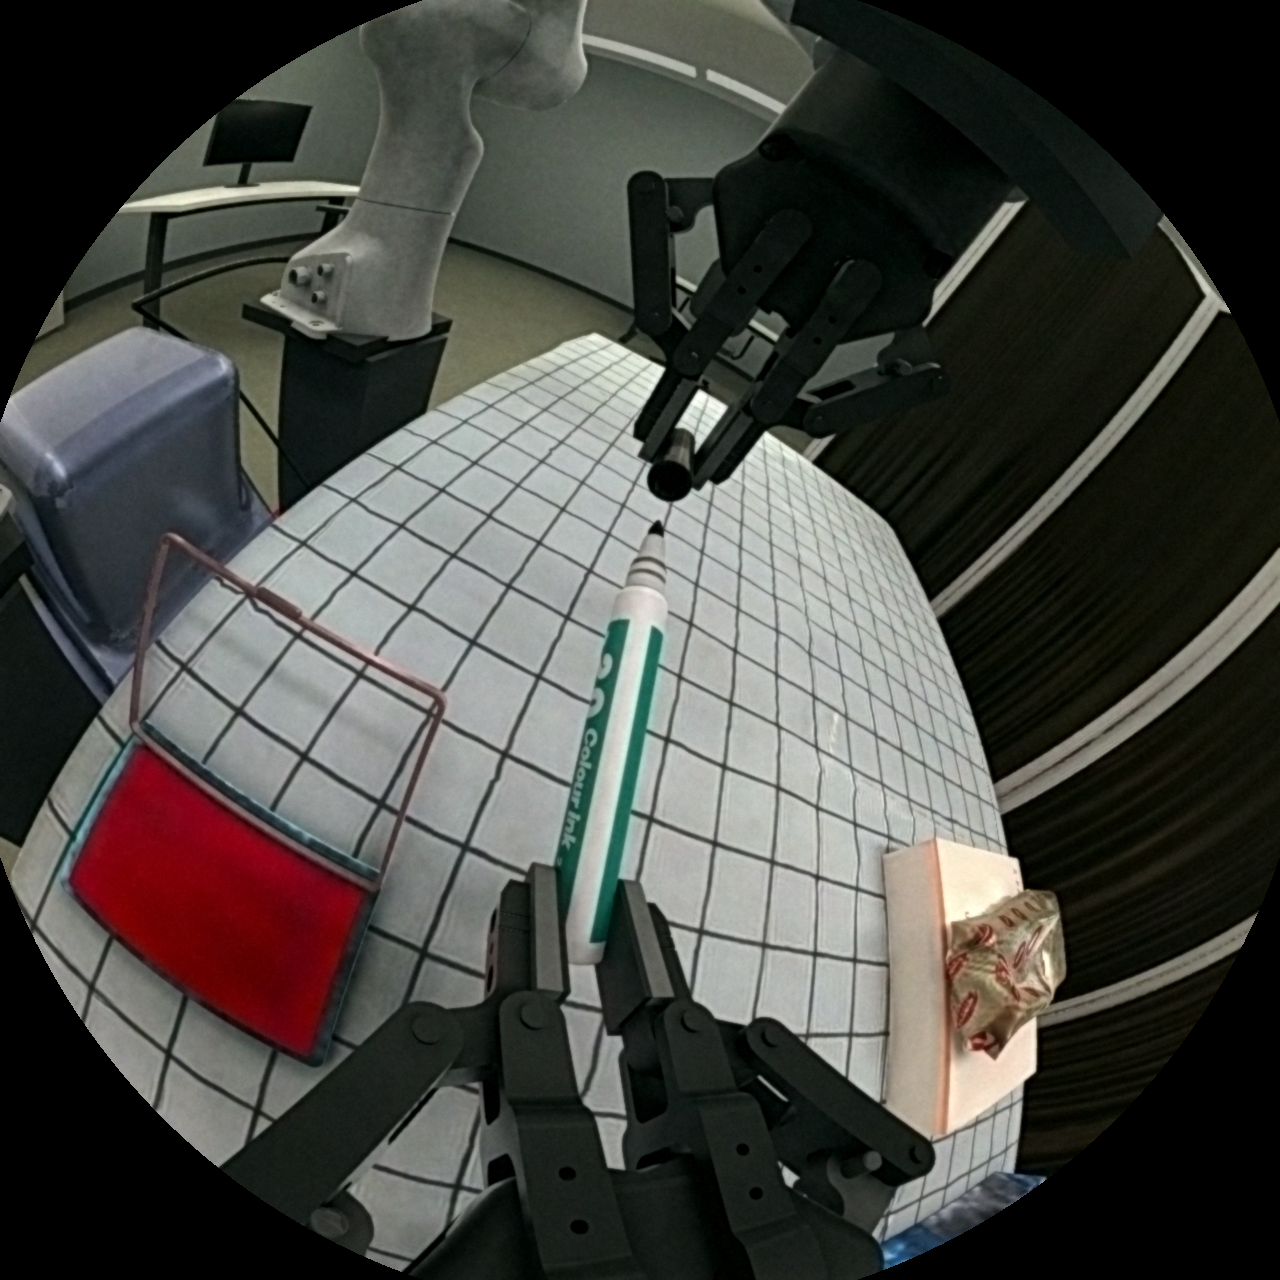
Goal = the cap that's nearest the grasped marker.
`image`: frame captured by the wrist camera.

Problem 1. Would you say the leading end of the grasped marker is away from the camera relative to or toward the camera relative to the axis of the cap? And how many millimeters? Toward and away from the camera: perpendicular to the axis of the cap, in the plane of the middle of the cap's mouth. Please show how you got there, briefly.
Leading end at (658, 521), cap at (669, 482)
Gap along the axis ≈ 15.8 mm
Pushed straight in, it lands at (664, 500)
Its miss has a component of 18.5 px away from the camera
Scale that way ≈ 2.52 px/mm
Offset = 18.5 / 2.52 = 7.3 mm
=> 7.3 mm away
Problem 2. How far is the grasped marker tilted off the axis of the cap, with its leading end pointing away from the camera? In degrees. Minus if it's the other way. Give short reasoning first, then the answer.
If it were straight, the grasped marker would be seen about 30° from end-on
It's seen about 52° from end-on
Its rear end leans 52 - 30 = 22° away from the camera, so its leading end points toward the camera
=> -22
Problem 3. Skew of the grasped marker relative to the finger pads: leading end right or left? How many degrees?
0°
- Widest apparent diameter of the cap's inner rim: 37 px
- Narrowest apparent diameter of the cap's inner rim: 33 px
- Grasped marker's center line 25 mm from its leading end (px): (645, 585)
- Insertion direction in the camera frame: [0.16, -0.68, 0.71]
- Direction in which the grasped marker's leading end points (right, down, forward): [0.18, -0.90, 0.40]
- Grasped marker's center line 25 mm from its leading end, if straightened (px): (647, 563)
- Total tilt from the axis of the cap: 22°
